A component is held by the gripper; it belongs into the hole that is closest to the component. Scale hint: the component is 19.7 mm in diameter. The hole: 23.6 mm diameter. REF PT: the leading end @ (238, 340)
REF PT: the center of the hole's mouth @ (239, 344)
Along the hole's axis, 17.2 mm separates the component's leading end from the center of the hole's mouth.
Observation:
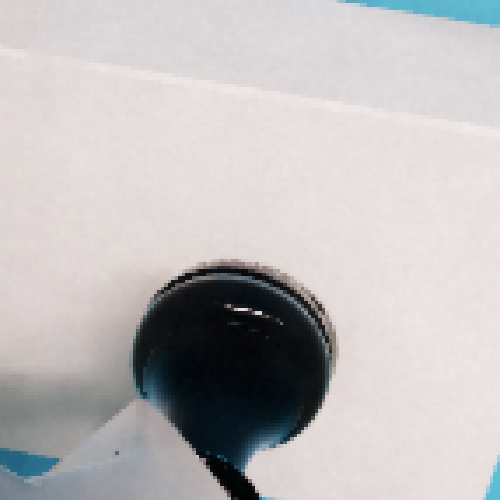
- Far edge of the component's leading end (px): (217, 411)
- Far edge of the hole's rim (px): (219, 415)
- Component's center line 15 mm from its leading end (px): (210, 433)
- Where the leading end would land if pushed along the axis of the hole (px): (264, 249)
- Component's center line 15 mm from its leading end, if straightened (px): (209, 437)
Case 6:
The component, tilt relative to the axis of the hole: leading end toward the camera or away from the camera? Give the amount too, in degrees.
Away, 2°
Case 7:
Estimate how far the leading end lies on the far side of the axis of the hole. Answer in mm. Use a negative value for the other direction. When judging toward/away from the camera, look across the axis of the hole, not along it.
-13.8
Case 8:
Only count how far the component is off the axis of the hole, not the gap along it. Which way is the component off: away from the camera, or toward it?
toward
